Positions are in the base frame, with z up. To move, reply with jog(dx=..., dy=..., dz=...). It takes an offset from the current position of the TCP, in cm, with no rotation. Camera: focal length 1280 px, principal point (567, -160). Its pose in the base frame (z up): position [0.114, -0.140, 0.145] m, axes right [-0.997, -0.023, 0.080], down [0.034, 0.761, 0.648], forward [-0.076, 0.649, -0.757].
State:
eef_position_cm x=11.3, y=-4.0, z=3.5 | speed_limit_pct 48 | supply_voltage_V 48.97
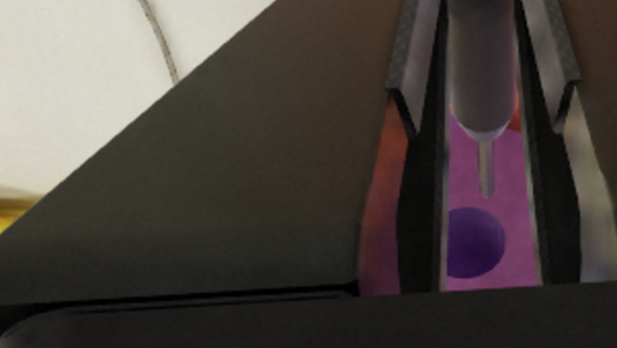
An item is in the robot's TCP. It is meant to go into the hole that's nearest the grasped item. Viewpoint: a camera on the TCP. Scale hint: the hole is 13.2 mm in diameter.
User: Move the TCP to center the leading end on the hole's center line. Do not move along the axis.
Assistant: jog(dx=0.4, dy=0.0, dz=-0.1)
